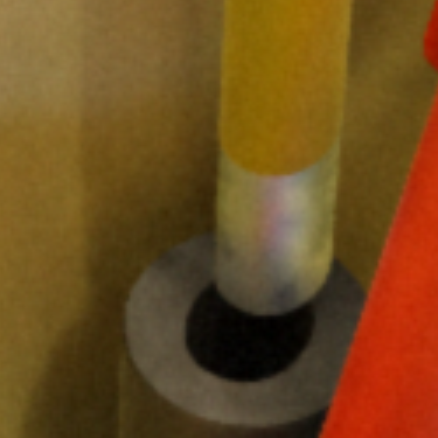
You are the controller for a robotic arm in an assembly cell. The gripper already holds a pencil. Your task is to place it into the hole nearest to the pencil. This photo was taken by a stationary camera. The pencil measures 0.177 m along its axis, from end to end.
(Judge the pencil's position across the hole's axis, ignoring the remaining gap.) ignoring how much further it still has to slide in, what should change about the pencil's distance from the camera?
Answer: make it closer
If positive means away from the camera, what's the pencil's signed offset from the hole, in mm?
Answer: +3.6 mm
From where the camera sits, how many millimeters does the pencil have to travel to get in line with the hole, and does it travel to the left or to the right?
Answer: 1.1 mm, to the left
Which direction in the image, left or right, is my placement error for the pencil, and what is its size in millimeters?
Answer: Right, 1.1 mm
